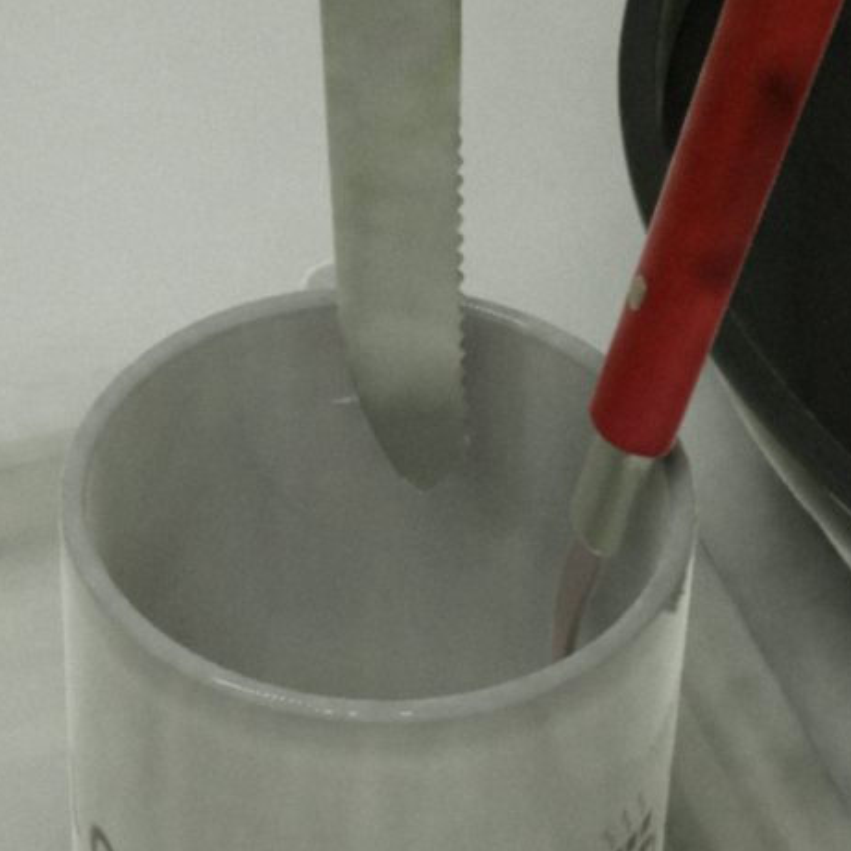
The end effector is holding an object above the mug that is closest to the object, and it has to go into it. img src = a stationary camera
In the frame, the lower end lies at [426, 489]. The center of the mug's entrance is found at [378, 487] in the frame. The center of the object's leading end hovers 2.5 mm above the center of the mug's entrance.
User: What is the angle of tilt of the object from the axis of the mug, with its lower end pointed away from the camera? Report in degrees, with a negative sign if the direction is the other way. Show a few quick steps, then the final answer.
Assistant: Lower end at [426, 489]
50 mm back along its center line: [415, 158]
If it were straight, that would be at [439, 181]
The difference has a component of 24.2 px further from the camera
At about 5.25 px/mm, that's 24.2 / 5.25 = 4.6 mm
Its tail end leans asin(4.6 / 50) = 5° that way, so its lower end points nearer to the camera
Final answer: -5
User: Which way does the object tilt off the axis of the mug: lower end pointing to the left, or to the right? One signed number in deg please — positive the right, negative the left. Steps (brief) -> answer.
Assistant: Lower end at [426, 489]
50 mm back along its center line: [415, 158]
If it were straight, that would be at [439, 181]
The difference has a component of 24.1 px to the left
At about 8.38 px/mm, that's 24.1 / 8.38 = 2.9 mm
Its tail end leans asin(2.9 / 50) = 3° that way, so its lower end points to the right
Final answer: 3
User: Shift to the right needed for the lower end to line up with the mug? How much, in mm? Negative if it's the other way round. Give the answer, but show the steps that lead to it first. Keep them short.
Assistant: Lower end at [426, 489], mug at [378, 487]
Gap along the axis ≈ 2.5 mm
Pushed straight in, it lands at [425, 503]
Its miss has a component of 47.7 px to the right
Scale that way ≈ 7.85 px/mm
Offset = 47.7 / 7.85 = 6.1 mm
Final answer: -6.1
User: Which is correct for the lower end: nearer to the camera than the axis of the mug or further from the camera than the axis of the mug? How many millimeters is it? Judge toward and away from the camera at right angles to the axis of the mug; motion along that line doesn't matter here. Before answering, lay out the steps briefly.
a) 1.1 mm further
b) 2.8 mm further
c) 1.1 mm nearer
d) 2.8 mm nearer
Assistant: Lower end at [426, 489], mug at [378, 487]
Gap along the axis ≈ 2.5 mm
Pushed straight in, it lands at [425, 503]
Its miss has a component of 14.8 px nearer to the camera
Scale that way ≈ 5.34 px/mm
Offset = 14.8 / 5.34 = 2.8 mm
Final answer: d
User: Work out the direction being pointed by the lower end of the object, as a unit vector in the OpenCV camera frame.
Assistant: [0.04, 0.78, 0.62]
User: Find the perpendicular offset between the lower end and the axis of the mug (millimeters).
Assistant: 6.7
